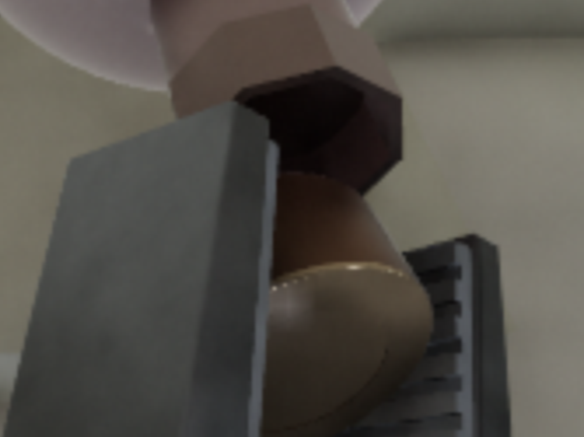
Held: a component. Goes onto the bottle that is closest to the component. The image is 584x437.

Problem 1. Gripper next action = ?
Tilt the component's tail end 8 degrees left and 3 degrees farther from the camera, pivoting on its leading end. Shift the component 8.5 mm right and 11.4 mm closer to the camera. Then push it straight on.
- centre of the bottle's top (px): (298, 154)
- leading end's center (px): (250, 274)
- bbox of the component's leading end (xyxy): [116, 168, 376, 364]
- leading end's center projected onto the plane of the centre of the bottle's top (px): (242, 245)
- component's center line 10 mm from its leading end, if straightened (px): (273, 349)
